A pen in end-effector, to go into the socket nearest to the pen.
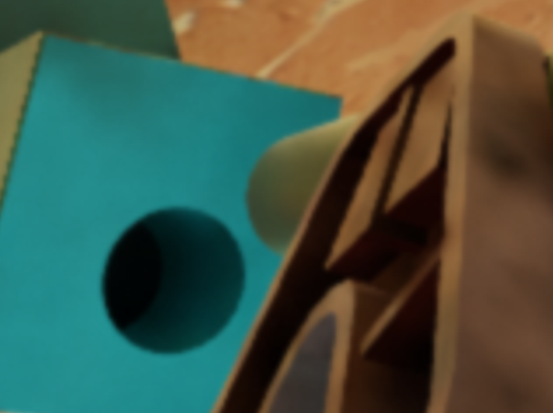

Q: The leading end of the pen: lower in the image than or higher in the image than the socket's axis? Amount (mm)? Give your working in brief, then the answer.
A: Leading end at [301, 197], socket at [175, 279]
Gap along the axis ≈ 14.8 mm
Pushed straight in, it lands at [243, 200]
Its miss has a component of 81.1 px up in the image
Scale that way ≈ 12.47 px/mm
Offset = 81.1 / 12.47 = 6.5 mm
=> higher, 6.5 mm

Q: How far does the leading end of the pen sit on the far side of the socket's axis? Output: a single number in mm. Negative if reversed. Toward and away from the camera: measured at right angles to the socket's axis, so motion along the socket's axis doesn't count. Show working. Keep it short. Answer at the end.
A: Leading end at [301, 197], socket at [175, 279]
Gap along the axis ≈ 14.8 mm
Pushed straight in, it lands at [243, 200]
Its miss has a component of 61.5 px farther from the camera
Scale that way ≈ 11.94 px/mm
Offset = 61.5 / 11.94 = 5.2 mm
=> +5.2

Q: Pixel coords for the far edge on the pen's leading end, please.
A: [359, 199]

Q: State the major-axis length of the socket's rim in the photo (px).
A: 151 px

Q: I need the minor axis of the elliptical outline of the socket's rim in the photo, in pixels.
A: 138 px

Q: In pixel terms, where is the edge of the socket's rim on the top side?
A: [181, 207]

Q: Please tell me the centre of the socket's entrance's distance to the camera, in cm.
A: 14.0 cm

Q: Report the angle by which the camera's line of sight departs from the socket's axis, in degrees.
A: 15°
